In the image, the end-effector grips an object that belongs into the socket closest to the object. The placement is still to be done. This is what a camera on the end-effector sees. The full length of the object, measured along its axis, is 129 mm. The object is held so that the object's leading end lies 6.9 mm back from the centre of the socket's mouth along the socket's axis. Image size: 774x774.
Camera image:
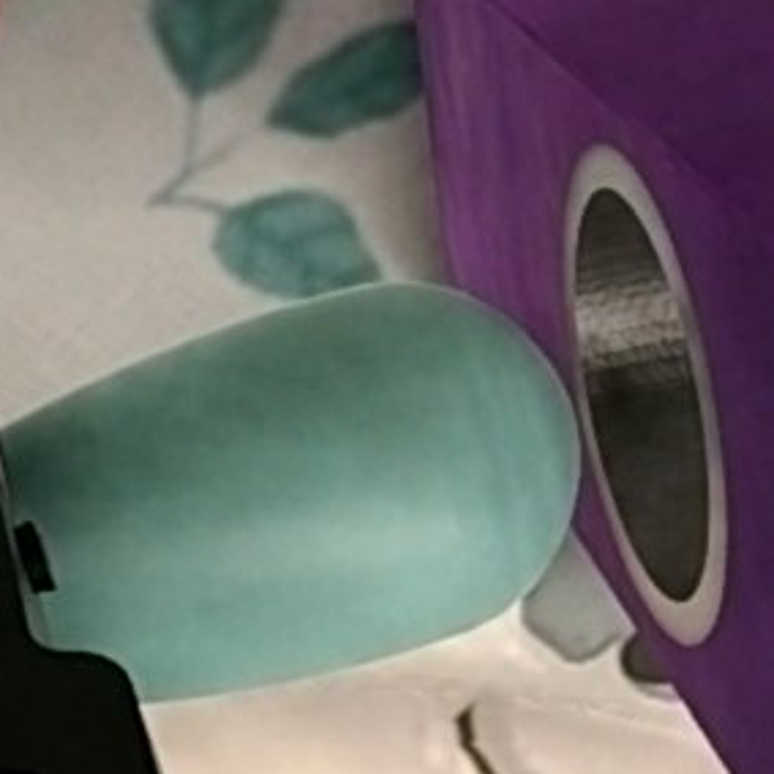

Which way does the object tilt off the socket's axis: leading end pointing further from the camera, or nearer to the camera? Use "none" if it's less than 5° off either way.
none
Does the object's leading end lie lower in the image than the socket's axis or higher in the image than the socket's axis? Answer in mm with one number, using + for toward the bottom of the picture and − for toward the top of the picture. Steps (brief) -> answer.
Leading end at (569, 412), socket at (637, 397)
Gap along the axis ≈ 6.9 mm
Pushed straight in, it lands at (643, 397)
Its miss has a component of 1.4 px toward the bottom of the picture
Scale that way ≈ 10.97 px/mm
Offset = 1.4 / 10.97 = 0.1 mm
So: +0.1
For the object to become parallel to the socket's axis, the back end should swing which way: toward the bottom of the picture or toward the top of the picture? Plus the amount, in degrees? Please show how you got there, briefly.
Leading end at (569, 412)
30 mm back along its center line: (252, 507)
If it were straight, that would be at (245, 478)
The difference has a component of 30.5 px toward the bottom of the picture
At about 11.13 px/mm, that's 30.5 / 11.13 = 2.7 mm
Its back end leans asin(2.7 / 30) = 5° that way, so its leading end points toward the top of the picture
So: 5° up
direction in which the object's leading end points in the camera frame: [0.96, -0.29, 0.04]
